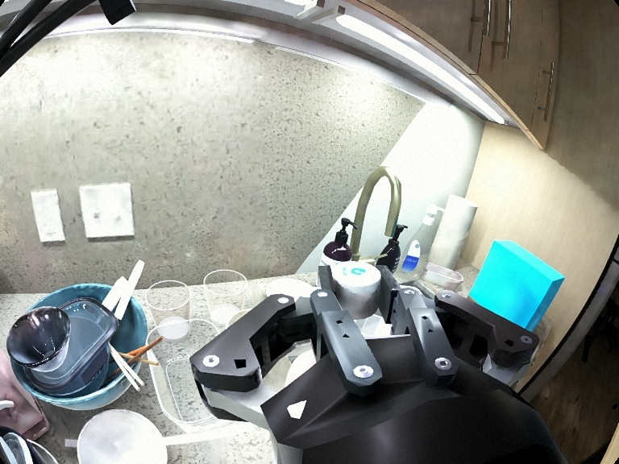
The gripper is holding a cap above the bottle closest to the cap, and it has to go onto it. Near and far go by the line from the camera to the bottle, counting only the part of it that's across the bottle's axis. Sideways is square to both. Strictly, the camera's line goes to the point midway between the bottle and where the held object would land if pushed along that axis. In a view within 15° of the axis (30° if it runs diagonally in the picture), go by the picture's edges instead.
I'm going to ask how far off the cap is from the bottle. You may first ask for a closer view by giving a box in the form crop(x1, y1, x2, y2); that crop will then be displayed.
crop(250, 220, 410, 380)
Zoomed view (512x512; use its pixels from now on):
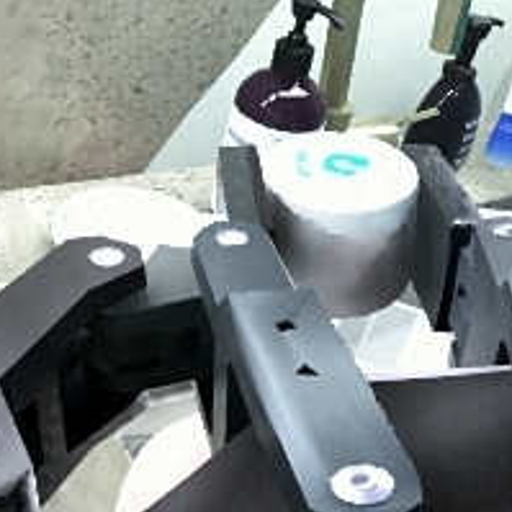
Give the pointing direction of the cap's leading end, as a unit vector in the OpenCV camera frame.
[-0.02, 0.93, 0.36]
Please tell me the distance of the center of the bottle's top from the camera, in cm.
18.1 cm
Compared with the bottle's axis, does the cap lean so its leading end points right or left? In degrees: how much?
9 degrees right
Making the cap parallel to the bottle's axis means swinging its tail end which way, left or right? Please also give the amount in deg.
9 degrees right
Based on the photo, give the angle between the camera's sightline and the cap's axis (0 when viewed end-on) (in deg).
54
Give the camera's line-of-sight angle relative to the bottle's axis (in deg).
51
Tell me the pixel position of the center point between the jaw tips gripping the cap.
[324, 191]
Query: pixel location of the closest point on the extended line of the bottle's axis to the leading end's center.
[412, 287]
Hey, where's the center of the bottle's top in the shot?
[391, 337]
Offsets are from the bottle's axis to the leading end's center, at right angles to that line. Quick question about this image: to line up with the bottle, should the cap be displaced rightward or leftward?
It should be displaced rightward.
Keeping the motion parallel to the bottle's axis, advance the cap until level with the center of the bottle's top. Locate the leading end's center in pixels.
[310, 320]
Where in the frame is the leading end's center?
[328, 268]
